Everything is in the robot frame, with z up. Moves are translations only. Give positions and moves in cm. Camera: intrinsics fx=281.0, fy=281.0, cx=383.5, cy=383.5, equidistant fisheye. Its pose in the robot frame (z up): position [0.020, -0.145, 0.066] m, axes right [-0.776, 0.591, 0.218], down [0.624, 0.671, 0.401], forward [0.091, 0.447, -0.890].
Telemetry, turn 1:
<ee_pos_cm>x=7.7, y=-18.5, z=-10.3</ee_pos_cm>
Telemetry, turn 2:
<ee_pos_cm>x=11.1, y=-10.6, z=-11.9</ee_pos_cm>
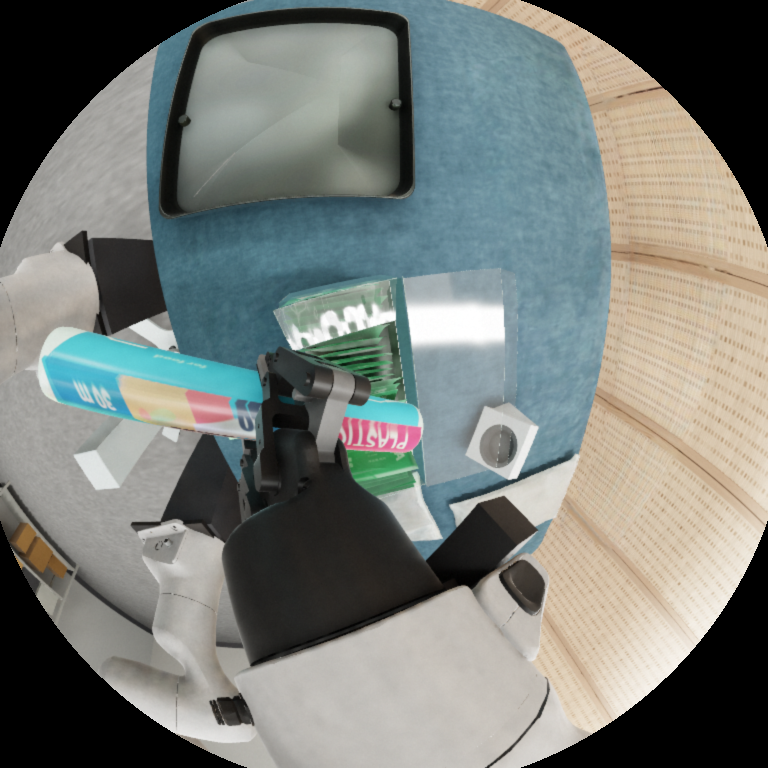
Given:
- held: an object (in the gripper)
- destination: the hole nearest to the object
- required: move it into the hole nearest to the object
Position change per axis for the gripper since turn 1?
x=3.4, y=7.9, z=-1.6
